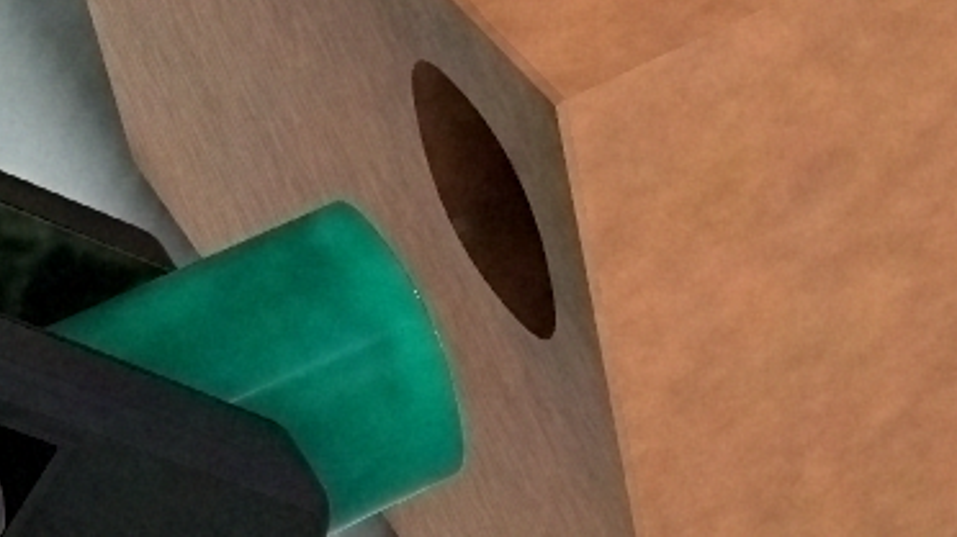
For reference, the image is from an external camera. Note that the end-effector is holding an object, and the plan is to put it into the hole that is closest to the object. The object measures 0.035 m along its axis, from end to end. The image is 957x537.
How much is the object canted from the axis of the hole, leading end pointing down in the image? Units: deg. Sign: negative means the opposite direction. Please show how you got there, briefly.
Leading end at (400, 334)
10 mm back along its center line: (264, 396)
If it were straight, that would be at (265, 398)
The difference has a component of 2.6 px up in the image
At about 15.54 px/mm, that's 2.6 / 15.54 = 0.2 mm
Its back end leans asin(0.2 / 10) = 1° that way, so its leading end points down in the image
=> +1

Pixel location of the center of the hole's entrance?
(481, 199)

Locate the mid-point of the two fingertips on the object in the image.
(158, 494)

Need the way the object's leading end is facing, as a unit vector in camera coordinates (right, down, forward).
[0.89, -0.35, 0.29]

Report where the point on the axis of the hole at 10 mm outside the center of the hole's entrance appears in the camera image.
(349, 260)

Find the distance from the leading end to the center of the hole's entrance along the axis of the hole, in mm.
8.7

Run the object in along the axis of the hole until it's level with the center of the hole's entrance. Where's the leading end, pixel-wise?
(514, 279)
